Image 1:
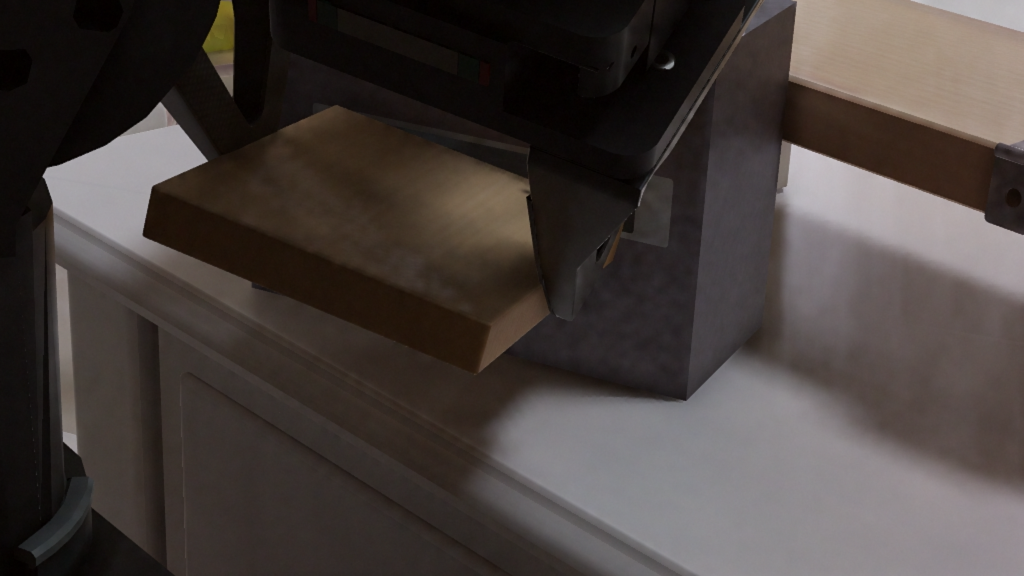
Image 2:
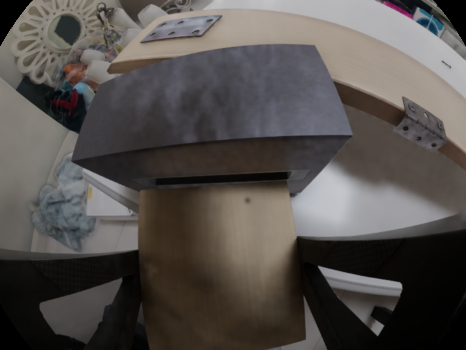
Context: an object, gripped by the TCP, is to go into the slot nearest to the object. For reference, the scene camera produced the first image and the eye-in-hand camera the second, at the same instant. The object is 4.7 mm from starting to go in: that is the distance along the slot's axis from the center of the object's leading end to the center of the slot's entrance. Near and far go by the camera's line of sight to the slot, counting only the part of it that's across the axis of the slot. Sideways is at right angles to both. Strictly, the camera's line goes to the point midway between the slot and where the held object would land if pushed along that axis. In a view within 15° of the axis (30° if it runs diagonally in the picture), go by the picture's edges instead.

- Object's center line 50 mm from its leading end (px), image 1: (377, 238)
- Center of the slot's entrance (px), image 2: (213, 179)
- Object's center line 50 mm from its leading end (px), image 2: (221, 294)
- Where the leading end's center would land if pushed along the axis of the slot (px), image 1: (482, 175)
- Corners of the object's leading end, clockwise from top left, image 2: (139, 189), (286, 179), (280, 187), (148, 196)
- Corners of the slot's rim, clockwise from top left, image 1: (343, 114), (637, 178), (633, 234), (342, 167)
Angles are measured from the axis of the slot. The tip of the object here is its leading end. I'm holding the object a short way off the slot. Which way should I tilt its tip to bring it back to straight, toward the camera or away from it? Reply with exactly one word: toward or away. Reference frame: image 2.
toward
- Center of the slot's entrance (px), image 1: (484, 172)
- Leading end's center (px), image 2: (212, 189)
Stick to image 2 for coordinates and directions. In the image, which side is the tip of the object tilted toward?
Left
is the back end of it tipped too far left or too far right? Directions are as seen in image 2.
right
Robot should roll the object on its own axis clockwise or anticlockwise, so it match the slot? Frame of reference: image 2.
anticlockwise
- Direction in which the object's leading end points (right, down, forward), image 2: [-0.09, -0.91, 0.40]
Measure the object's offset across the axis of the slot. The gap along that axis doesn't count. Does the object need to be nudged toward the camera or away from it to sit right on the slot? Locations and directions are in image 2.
Toward it
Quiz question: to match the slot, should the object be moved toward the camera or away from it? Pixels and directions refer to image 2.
Toward it
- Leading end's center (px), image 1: (472, 181)
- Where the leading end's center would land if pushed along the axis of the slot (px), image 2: (213, 179)
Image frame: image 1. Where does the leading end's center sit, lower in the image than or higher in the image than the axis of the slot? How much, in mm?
Lower, 0.2 mm
